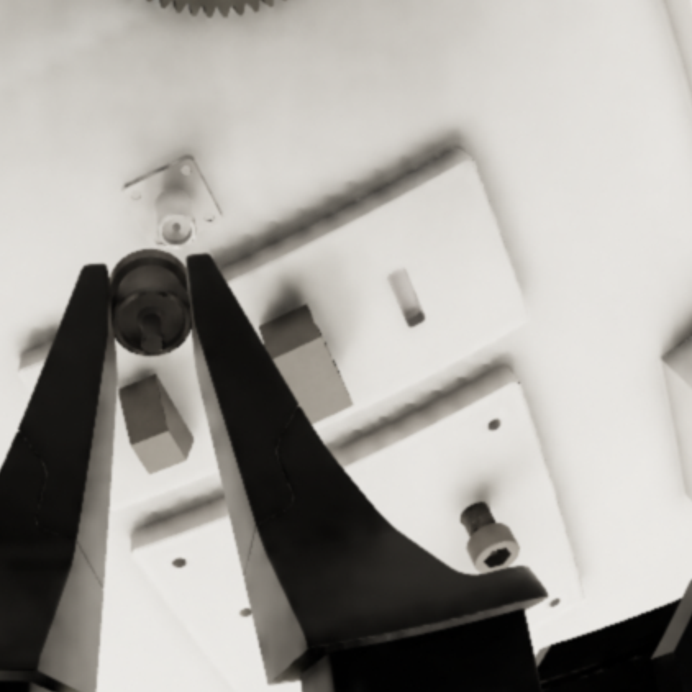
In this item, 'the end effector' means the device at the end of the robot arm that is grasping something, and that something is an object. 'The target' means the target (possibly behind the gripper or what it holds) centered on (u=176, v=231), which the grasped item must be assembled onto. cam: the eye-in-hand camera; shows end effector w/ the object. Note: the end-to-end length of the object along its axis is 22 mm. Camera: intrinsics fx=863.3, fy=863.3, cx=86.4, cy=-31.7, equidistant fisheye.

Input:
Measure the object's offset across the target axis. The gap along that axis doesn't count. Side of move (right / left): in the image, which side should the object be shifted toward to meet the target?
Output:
Right

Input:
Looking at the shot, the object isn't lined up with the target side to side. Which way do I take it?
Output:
Right

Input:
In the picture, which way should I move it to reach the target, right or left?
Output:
right
